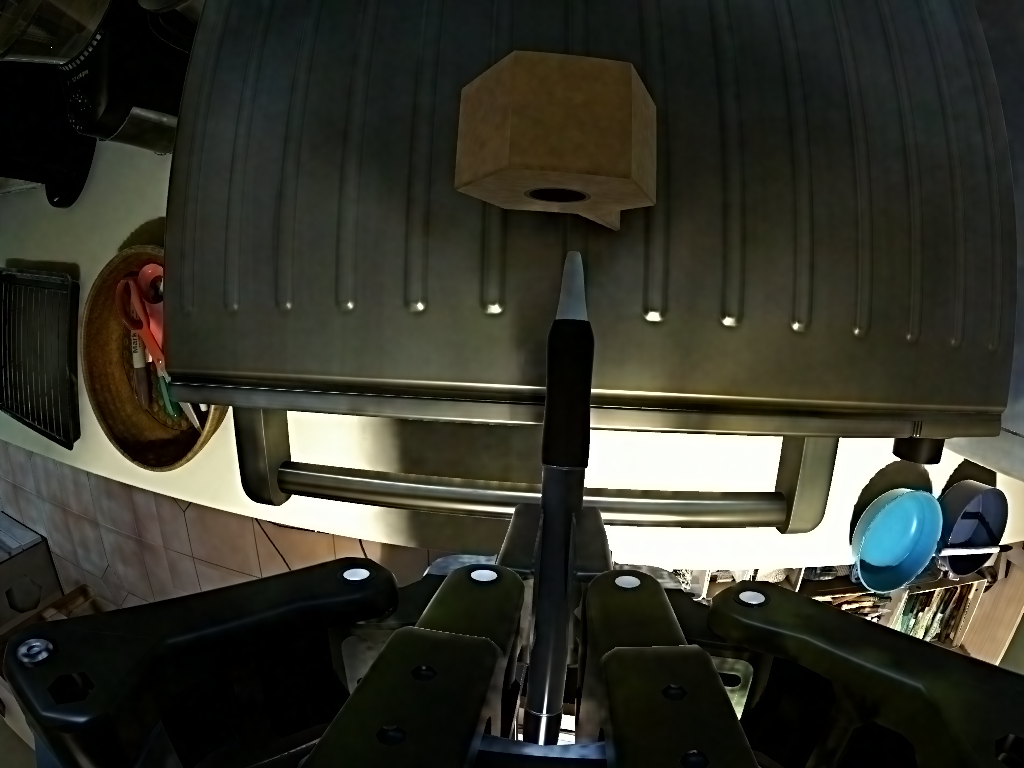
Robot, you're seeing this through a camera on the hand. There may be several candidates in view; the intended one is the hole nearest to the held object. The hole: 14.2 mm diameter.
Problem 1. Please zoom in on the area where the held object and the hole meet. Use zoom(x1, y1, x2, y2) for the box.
zoom(370, 130, 670, 430)
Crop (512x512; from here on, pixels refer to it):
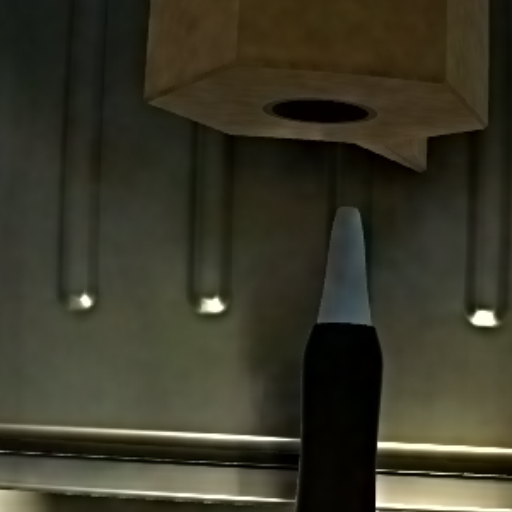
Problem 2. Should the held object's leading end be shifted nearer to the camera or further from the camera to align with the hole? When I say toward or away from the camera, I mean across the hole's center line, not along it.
Further
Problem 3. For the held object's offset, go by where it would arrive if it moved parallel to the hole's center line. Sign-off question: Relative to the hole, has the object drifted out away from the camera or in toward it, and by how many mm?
In toward the camera, 8 mm
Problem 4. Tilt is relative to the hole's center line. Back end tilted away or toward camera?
toward
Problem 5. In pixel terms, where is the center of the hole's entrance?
x=319, y=111
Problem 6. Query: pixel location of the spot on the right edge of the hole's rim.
x=368, y=114
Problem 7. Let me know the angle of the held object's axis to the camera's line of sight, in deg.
75
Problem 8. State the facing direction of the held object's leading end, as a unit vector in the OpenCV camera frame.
[0.05, -1.00, -0.02]
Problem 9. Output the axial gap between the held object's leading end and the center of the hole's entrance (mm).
15
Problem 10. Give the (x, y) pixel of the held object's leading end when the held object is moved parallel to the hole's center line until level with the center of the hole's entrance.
x=352, y=99
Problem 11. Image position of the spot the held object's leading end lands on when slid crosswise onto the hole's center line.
x=315, y=213
